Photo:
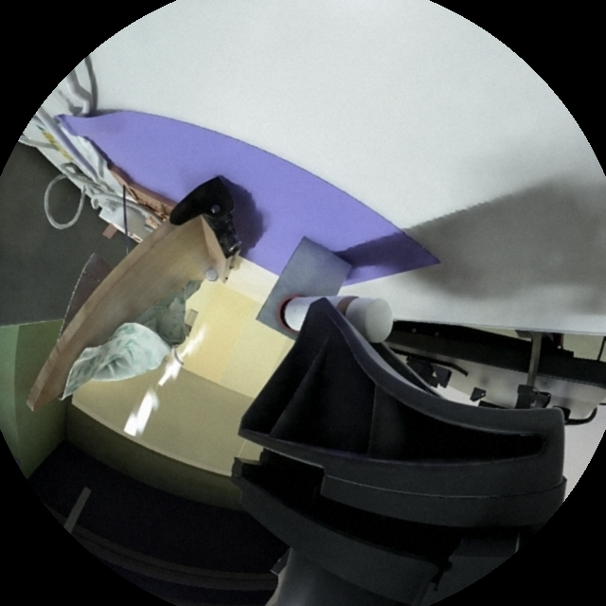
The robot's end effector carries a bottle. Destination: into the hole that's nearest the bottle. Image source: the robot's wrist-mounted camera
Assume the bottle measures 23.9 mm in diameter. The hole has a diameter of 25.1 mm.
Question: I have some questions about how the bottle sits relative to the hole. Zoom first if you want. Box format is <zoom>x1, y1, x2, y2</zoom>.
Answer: <zoom>240, 200, 400, 360</zoom>
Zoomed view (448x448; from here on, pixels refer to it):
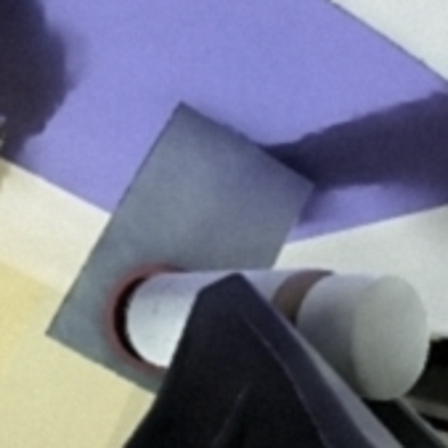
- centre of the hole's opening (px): (159, 318)
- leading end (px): (161, 319)
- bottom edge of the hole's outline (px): (159, 364)
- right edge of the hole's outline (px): (204, 318)
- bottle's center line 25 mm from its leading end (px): (215, 323)
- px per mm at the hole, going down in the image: 3.7
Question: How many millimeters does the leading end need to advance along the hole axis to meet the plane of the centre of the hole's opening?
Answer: Can't tell exactly when looking along the axis: about 0 to 8 mm. A look from the side would help.
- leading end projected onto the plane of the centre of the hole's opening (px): (159, 319)
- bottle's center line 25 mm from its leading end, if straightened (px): (182, 318)
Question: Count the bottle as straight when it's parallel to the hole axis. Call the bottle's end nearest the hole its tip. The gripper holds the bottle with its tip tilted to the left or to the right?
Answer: The tip is tilted to the left.
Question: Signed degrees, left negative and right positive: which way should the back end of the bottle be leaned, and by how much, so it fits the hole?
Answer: -19°
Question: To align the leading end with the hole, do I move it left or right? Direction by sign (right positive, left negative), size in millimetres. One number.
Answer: 0
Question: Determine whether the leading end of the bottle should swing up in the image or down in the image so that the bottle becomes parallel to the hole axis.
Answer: down
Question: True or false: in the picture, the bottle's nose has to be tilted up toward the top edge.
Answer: False
